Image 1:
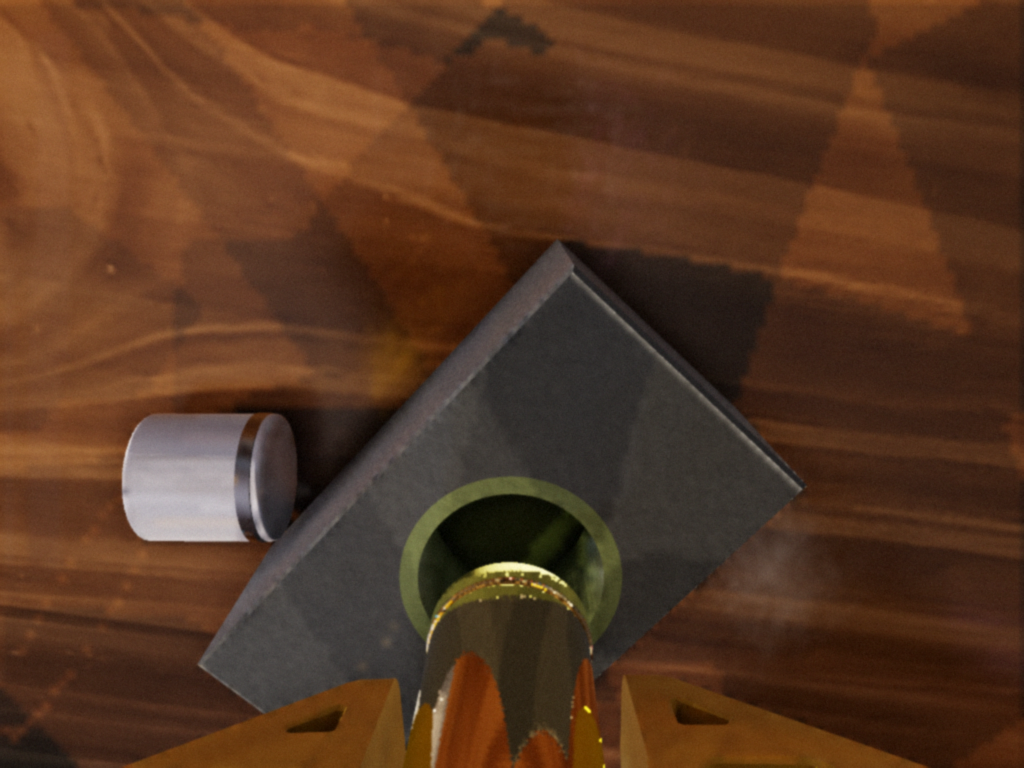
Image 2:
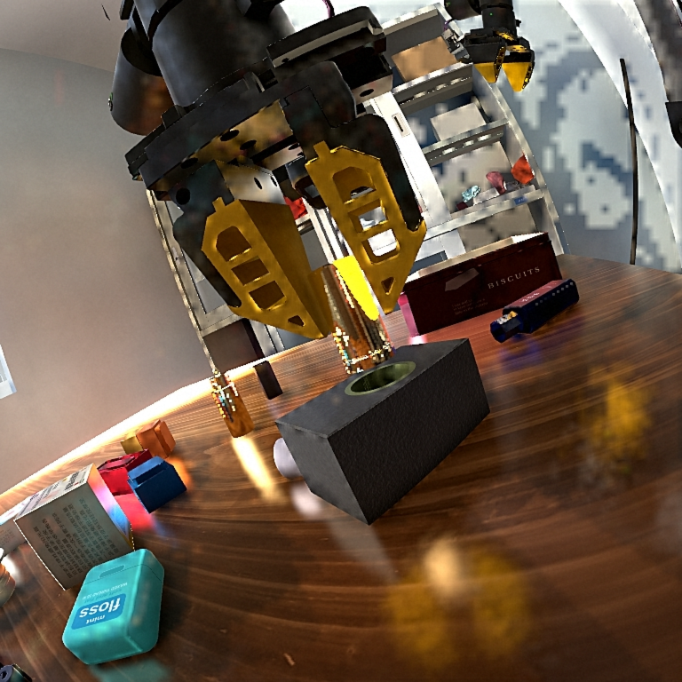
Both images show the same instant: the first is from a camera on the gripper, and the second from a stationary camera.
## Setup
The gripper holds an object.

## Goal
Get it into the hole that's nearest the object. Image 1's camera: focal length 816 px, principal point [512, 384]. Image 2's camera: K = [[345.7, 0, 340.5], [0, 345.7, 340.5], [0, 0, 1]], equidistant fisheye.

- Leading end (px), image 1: [510, 635]
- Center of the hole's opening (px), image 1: [510, 580]
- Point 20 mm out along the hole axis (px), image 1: [510, 665]
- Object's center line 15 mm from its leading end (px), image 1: [507, 707]
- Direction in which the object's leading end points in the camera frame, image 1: [0.01, -0.25, 0.97]
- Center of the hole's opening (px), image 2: [379, 377]
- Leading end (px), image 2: [371, 361]
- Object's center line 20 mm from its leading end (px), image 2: [352, 315]
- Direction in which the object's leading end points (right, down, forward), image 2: [0.39, 0.91, 0.12]
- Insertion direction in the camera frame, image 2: [0.38, 0.92, 0.14]
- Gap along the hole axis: 8.3 mm
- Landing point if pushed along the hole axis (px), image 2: [378, 380]
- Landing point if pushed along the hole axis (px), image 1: [510, 603]
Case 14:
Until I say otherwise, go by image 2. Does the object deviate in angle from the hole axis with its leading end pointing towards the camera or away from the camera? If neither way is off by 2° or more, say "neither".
neither
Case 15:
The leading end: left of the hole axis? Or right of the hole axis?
Left
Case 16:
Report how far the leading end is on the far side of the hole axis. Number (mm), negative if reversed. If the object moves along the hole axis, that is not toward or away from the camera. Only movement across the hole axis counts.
-3.4
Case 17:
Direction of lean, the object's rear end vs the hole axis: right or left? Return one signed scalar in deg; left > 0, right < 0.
1
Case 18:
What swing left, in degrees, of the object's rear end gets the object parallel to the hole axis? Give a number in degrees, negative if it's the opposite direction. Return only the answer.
-1
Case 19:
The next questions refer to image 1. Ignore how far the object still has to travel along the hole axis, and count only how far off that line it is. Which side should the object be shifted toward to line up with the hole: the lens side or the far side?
the lens side
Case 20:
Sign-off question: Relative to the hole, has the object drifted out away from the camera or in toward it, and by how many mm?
Out away from the camera, 3.5 mm
